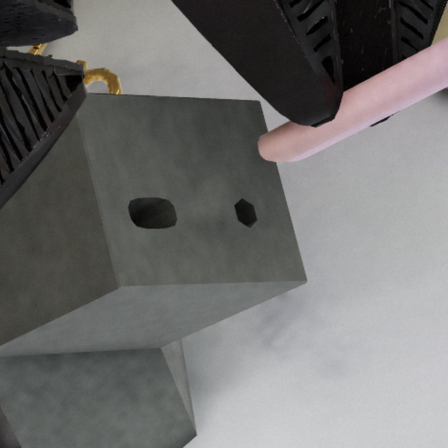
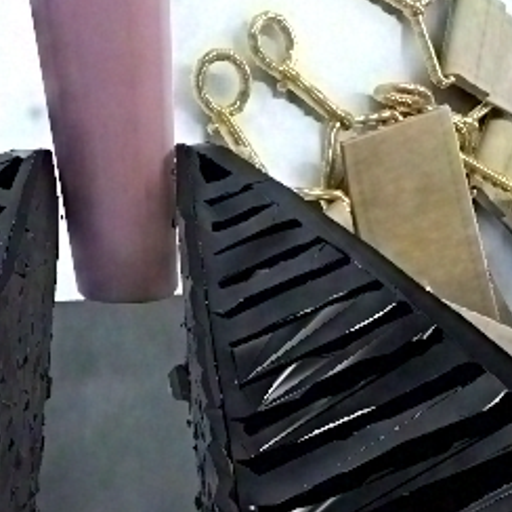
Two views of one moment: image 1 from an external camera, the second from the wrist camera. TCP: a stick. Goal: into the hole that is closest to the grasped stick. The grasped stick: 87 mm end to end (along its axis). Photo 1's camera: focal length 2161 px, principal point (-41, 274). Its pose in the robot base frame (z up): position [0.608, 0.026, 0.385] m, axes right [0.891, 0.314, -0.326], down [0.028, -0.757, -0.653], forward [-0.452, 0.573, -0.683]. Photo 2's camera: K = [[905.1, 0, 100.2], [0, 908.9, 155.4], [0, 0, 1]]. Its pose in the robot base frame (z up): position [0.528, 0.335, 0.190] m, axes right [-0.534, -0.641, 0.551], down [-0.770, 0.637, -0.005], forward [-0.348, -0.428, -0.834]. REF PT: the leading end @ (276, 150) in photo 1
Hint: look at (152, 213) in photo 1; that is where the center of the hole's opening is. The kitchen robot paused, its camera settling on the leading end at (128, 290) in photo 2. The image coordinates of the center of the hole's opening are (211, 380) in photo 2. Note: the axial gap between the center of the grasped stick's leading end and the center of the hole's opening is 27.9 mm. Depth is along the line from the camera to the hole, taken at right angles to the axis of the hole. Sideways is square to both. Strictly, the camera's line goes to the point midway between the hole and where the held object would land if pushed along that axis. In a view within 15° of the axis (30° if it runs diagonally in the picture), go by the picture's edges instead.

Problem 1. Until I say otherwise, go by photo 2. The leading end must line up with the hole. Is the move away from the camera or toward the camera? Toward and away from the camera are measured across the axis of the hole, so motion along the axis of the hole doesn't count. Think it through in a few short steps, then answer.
Photo 2: leading end at (128, 290), hole at (211, 380)
Photo 1: leading end at (276, 150), hole at (152, 213)
Let g be the gap along the axis, d the offset away from photo 2's camera, and s the offset to the right in photo 2
s ≈ -8.2 mm
In photo 2 it looks 11.6 mm out along the axis: 0.47 g + 0.88 d + 0.06 s = 11.6
In photo 1 it looks 26.1 mm out along the axis: 0.74 g - 0.11 d - 0.67 s = 26.1
Solving: g = 27.7 mm, d = -1.0 mm
Answer: Away

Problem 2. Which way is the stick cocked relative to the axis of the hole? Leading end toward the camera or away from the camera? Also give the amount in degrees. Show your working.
Leading end at (128, 290)
30 mm back along its center line: (110, 107)
If it were straight, that would be at (82, 115)
The difference has a component of 3.2 px away from the camera
At about 7.39 px/mm, that's 3.2 / 7.39 = 0.4 mm
Its tail end leans asin(0.4 / 30) = 1° that way, so its leading end points toward the camera
Answer: Toward, 1 degree

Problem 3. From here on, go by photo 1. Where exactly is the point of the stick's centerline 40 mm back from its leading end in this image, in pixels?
(424, 74)

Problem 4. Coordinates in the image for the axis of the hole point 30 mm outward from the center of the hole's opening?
(258, 158)

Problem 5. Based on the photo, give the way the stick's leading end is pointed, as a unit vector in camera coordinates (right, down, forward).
[-0.52, 0.29, 0.80]

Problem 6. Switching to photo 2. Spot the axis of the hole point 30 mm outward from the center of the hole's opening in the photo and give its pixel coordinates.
(192, 258)

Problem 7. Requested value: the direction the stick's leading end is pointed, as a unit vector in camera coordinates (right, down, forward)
[0.08, 0.69, 0.72]

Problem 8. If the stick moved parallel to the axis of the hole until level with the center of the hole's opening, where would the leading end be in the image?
(156, 399)

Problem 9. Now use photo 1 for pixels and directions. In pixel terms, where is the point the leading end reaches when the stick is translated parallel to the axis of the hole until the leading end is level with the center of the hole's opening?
(178, 201)

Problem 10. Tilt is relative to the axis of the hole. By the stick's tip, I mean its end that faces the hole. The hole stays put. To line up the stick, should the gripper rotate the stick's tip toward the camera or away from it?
Rotate the tip 5° toward the camera.

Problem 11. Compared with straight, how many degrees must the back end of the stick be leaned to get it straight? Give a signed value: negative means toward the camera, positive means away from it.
+5°
